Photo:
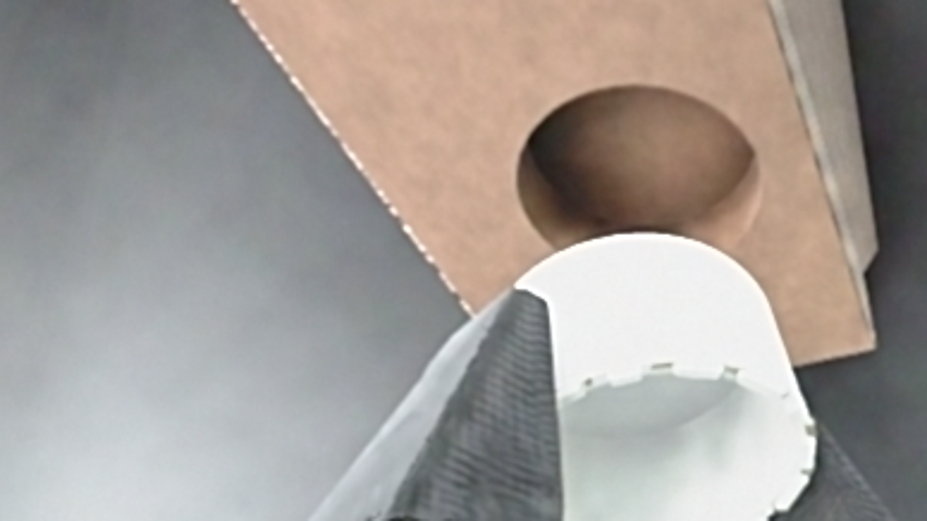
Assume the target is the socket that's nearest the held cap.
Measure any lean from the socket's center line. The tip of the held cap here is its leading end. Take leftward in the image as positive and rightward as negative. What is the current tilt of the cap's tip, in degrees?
10°
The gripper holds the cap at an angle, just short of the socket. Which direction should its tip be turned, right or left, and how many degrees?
Right, 10 degrees
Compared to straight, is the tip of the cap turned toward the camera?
No
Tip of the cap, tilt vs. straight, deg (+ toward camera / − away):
-4°
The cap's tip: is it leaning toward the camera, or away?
away
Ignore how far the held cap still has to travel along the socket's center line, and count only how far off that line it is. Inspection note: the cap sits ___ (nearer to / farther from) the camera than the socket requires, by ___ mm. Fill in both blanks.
Nearer to, 1.9 mm
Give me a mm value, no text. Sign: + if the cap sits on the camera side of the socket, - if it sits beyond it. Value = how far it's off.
1.9
